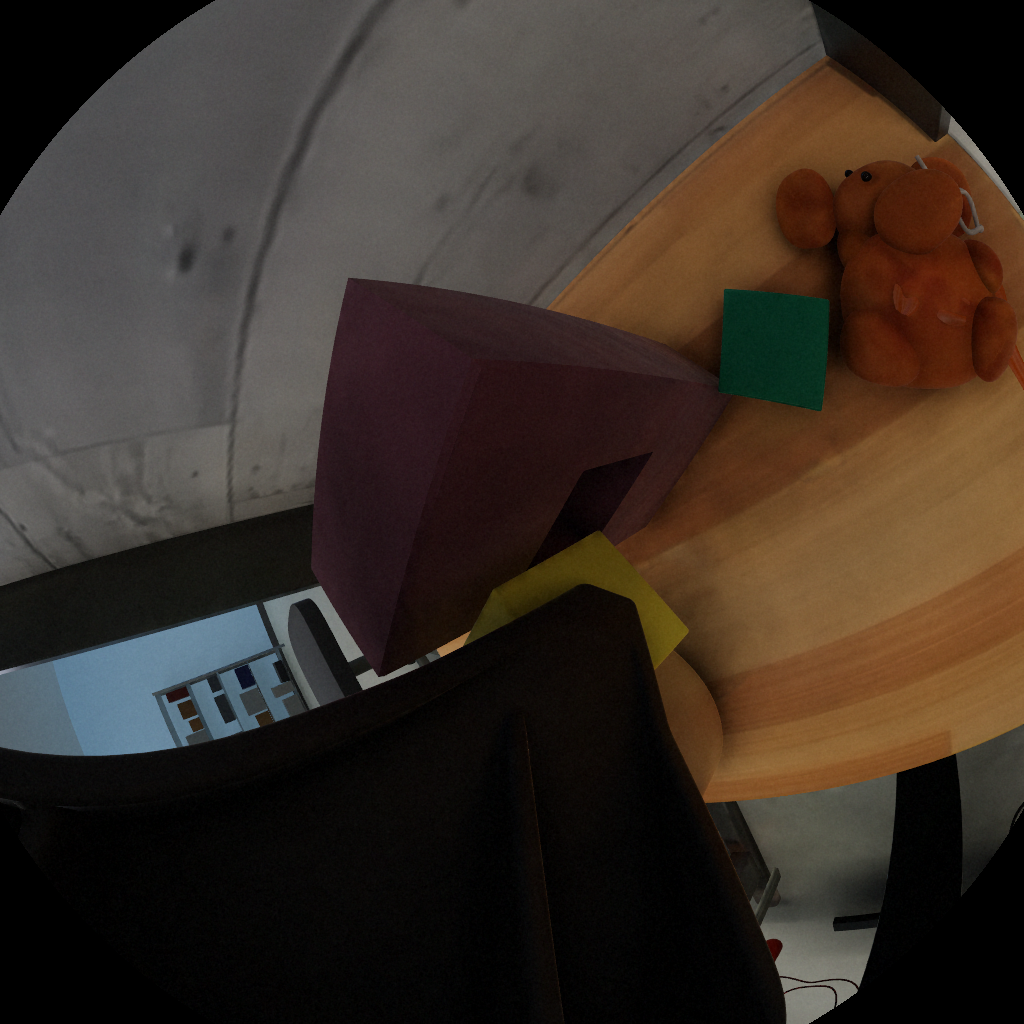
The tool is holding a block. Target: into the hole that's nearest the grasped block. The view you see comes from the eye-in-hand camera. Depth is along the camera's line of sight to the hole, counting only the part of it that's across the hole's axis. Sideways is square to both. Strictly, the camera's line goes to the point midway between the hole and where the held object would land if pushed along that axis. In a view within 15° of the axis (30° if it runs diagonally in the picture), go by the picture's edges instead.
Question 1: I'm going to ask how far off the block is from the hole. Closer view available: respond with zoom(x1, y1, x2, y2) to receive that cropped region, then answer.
zoom(250, 380, 710, 840)
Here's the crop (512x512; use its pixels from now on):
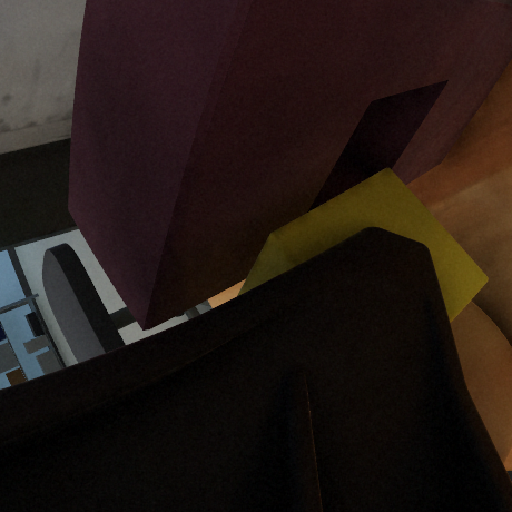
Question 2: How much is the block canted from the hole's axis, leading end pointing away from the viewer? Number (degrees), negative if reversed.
-2
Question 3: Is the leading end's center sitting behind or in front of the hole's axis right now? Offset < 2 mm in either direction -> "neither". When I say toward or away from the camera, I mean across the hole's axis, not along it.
In front
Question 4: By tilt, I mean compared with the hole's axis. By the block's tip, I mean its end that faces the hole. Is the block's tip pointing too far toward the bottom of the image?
No
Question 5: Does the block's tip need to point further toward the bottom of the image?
Yes
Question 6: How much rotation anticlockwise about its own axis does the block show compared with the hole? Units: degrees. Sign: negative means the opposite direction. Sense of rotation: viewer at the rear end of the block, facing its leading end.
9
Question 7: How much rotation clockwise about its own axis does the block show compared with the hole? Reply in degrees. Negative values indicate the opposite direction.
-9
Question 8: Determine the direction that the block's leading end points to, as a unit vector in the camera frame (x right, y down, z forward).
[-0.60, -0.70, 0.38]
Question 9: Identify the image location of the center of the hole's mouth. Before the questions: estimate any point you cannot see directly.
(377, 152)
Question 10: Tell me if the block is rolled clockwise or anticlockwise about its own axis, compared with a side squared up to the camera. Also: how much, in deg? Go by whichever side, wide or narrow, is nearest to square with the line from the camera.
34° clockwise
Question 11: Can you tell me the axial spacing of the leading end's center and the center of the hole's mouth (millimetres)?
3.6
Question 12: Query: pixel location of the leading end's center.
(307, 237)
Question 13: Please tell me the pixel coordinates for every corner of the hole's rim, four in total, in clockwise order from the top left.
(370, 101), (449, 79), (381, 184), (296, 230)
